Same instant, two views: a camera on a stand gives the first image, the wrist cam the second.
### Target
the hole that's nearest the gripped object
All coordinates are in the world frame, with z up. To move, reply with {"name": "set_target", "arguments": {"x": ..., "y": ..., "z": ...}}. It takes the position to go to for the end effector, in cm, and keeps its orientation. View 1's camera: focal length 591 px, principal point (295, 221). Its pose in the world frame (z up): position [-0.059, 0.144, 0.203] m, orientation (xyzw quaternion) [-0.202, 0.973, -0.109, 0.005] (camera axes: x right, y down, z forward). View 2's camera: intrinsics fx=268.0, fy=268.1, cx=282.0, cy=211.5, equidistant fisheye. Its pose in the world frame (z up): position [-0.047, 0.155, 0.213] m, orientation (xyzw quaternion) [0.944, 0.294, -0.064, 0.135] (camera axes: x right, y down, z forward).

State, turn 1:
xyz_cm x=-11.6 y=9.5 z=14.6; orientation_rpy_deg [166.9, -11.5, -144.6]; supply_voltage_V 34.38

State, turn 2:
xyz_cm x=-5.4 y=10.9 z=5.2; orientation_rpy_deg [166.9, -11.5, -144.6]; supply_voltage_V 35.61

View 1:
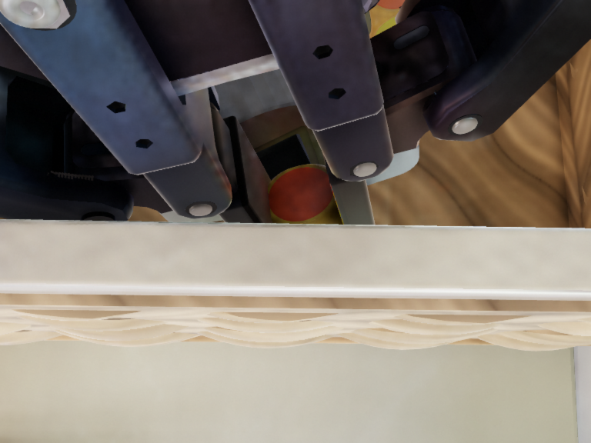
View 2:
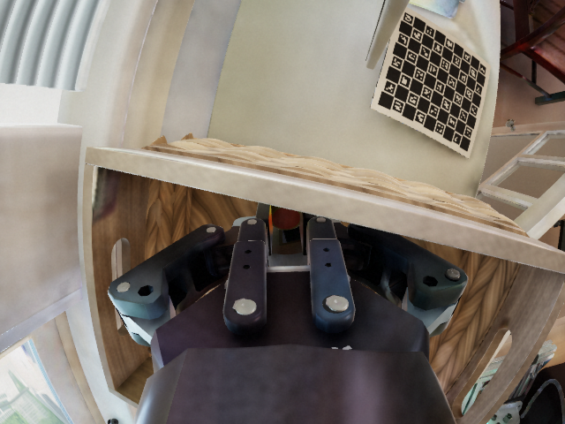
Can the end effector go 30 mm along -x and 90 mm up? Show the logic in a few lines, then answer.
Now at x=-5.4 y=10.9 z=5.2
Move by x=-3.0 y=0.0 z=9.0
x: -5.4 - 3.0 = -8.4
y: 10.9 + 0.0 = 10.9
z: 5.2 + 9.0 = 14.2
So: {"name": "set_target", "arguments": {"x": -8.4, "y": 10.9, "z": 14.2}}
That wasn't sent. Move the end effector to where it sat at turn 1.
{"name": "set_target", "arguments": {"x": -11.6, "y": 9.5, "z": 14.6}}
